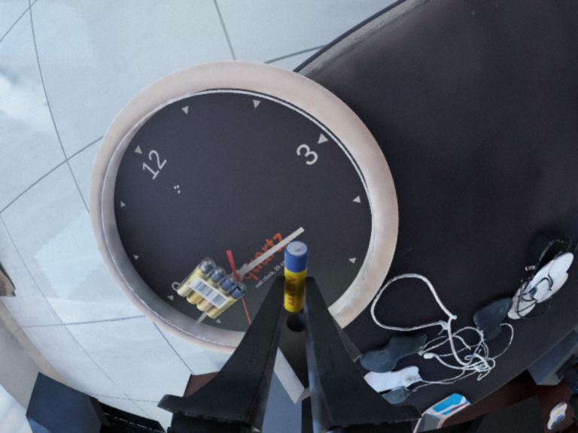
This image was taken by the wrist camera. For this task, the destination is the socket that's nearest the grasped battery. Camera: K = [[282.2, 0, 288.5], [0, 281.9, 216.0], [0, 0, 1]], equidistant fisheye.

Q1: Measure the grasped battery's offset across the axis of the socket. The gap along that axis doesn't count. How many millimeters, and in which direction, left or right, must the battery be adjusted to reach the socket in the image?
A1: 3.8 mm, right
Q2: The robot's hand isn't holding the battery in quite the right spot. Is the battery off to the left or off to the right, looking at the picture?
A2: It's off to the left.
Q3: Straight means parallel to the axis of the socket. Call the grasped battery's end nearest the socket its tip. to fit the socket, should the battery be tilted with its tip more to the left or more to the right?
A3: left
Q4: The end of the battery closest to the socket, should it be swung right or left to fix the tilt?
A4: It should be swung left.
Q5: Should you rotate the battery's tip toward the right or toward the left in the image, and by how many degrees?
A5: Toward the left, 4°
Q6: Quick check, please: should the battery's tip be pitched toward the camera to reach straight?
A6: No
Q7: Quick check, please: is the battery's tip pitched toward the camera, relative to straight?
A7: Yes
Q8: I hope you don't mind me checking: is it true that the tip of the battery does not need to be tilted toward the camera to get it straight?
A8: Yes
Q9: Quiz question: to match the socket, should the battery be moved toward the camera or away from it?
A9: Toward it
